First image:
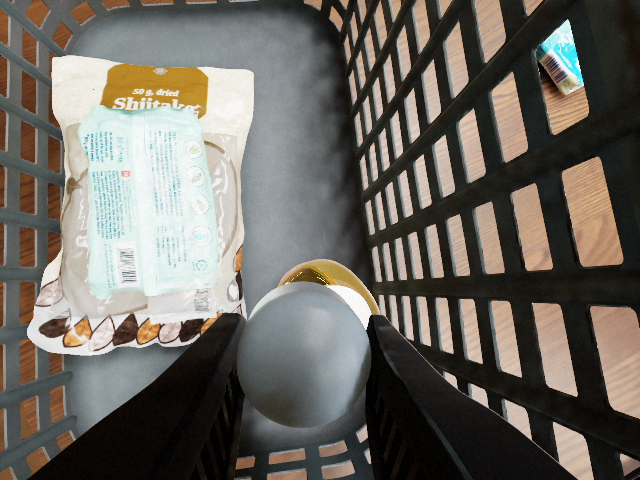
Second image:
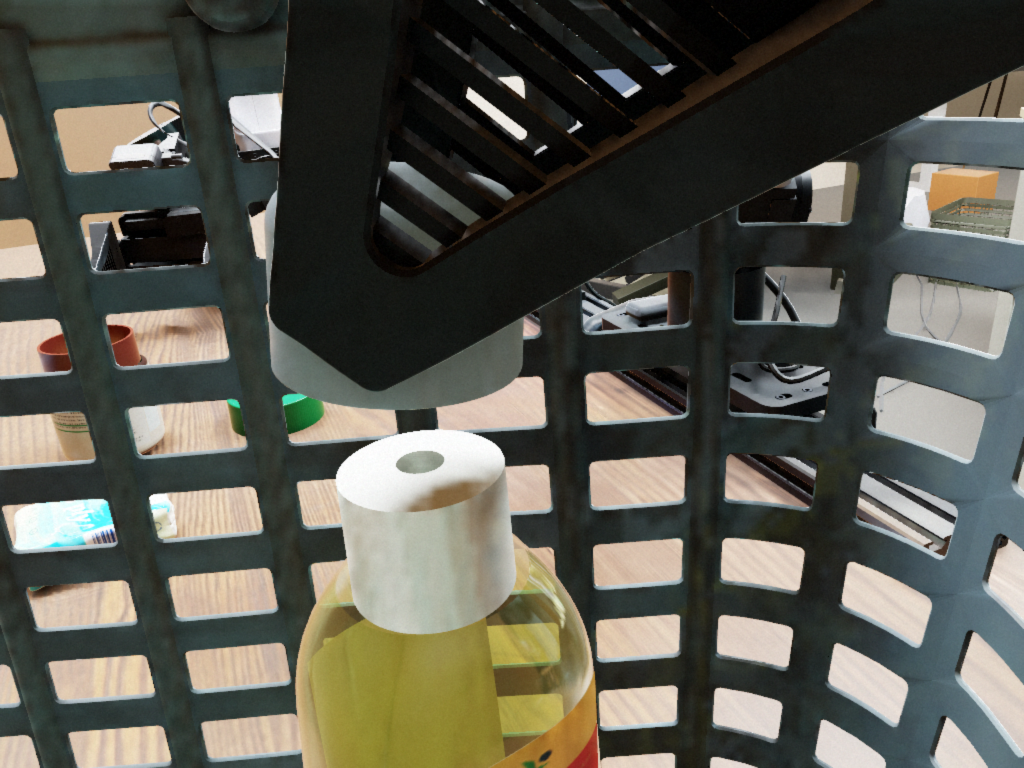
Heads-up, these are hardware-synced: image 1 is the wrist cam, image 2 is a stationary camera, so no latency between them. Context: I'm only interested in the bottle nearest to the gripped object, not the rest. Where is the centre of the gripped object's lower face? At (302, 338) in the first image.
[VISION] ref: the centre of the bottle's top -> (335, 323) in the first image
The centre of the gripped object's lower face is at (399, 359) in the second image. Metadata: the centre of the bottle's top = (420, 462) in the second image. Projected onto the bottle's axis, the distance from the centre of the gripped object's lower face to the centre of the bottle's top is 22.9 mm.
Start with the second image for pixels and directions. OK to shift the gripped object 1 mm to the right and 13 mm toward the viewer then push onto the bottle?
No. That move goes the wrong way. Tilt the gripped object's rear end 6.4° to the left, pivoting on its leading end. Move the gripped object 1 mm to the right and 13 mm away from the viewer. Then push it straight on.
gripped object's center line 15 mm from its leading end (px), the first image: (304, 352)
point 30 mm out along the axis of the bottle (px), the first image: (346, 334)
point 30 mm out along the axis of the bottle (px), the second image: (397, 285)
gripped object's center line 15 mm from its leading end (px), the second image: (398, 252)
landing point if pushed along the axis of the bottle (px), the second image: (418, 502)
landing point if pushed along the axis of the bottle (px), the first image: (301, 328)
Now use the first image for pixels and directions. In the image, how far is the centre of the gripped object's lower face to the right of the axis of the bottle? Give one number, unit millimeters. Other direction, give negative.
-12
